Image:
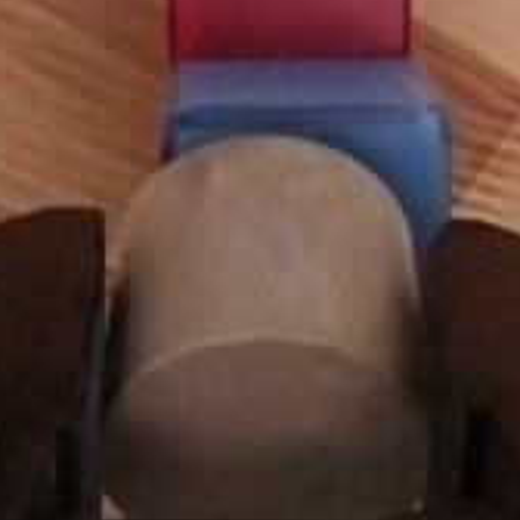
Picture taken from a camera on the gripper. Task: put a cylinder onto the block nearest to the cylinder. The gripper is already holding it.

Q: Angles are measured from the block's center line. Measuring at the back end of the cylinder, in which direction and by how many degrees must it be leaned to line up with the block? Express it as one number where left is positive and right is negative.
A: -4°
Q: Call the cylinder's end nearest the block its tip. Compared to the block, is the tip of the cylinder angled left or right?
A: Right.
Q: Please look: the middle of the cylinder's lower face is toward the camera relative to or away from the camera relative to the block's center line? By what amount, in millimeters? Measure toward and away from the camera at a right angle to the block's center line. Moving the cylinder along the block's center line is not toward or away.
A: 2.0 mm toward
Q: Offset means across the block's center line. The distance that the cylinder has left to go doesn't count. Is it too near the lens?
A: Yes
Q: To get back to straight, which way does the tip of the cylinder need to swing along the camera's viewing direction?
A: Away from the camera
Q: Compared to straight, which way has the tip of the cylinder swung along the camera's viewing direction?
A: Toward the camera
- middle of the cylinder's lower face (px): (264, 251)
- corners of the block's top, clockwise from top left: (158, 113), (454, 109), (448, 375), (165, 380)
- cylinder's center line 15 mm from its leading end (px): (264, 353)
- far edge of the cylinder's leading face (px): (282, 358)
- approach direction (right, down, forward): [-0.03, -0.26, 0.97]
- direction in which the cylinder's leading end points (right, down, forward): [-0.01, -0.59, 0.81]
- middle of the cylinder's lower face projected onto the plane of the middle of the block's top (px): (263, 234)
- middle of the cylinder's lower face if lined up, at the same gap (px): (309, 266)
